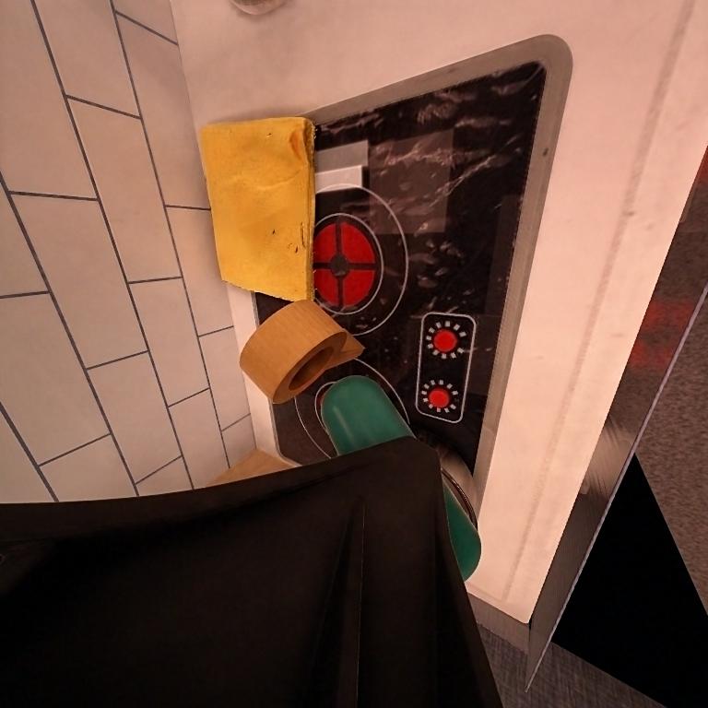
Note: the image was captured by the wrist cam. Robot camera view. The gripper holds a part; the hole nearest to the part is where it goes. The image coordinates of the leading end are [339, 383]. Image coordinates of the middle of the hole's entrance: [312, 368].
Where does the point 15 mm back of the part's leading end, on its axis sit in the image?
[359, 415]

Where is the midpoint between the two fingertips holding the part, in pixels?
[397, 462]

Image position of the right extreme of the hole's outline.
[334, 347]

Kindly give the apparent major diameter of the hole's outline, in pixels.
62

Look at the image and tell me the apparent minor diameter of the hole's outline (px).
15

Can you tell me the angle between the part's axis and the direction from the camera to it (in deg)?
68.6

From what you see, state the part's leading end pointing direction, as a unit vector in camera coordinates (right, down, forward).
[-0.51, -0.75, 0.42]

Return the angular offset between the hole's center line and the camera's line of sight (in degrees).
75.5

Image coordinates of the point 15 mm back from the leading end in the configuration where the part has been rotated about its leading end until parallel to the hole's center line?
[366, 411]

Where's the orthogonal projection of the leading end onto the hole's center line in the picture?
[336, 392]

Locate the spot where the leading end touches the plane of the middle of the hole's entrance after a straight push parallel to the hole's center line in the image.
[312, 357]

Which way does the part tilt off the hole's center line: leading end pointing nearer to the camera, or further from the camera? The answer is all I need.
further

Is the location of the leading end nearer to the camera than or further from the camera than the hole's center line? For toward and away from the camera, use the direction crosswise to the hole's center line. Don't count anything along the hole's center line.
nearer

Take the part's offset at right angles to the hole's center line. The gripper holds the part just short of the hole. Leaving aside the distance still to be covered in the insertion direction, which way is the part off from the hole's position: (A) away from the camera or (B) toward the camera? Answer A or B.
B

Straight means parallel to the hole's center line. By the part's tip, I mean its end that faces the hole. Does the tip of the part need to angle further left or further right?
Further left

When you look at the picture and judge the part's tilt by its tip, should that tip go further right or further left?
The tip should go further left.
